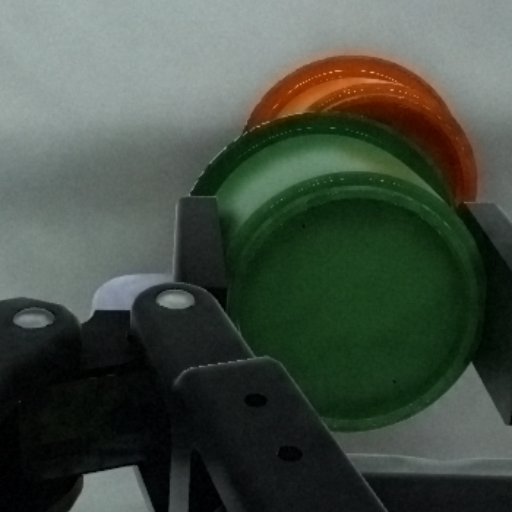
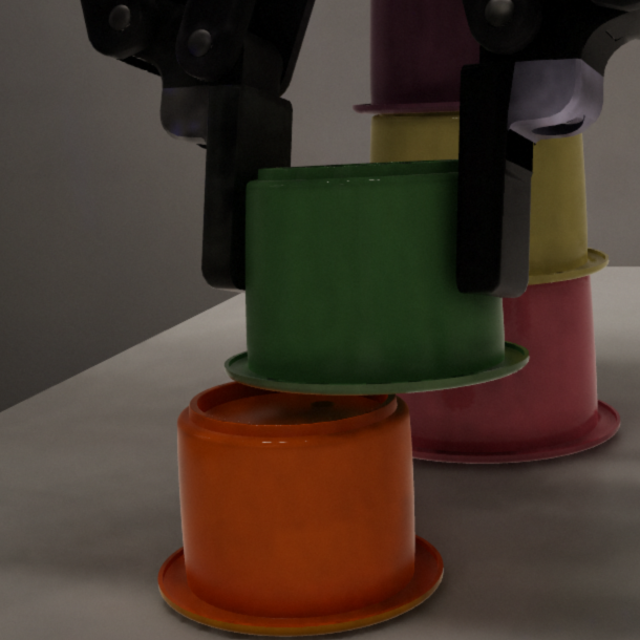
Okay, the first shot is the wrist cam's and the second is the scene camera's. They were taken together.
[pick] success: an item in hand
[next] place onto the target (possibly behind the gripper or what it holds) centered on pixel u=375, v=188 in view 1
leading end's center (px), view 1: [317, 251]
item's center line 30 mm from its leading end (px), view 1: [345, 298]
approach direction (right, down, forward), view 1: [0.05, -0.16, 0.99]
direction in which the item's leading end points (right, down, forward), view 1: [0.02, -0.21, 0.98]
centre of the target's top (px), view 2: [292, 397]
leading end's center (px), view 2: [376, 367]
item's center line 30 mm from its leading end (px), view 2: [368, 202]
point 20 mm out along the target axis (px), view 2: [287, 285]
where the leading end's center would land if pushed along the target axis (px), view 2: [376, 385]
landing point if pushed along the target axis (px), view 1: [315, 247]
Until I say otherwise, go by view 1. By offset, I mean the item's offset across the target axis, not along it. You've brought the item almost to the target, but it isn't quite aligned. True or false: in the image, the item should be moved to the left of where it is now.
False
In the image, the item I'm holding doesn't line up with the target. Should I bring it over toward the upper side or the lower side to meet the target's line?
upper
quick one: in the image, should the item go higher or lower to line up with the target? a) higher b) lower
a
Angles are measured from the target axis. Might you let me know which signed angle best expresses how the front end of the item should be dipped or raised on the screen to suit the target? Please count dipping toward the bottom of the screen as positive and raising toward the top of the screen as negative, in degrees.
+3°
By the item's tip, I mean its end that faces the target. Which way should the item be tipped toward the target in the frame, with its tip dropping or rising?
dropping
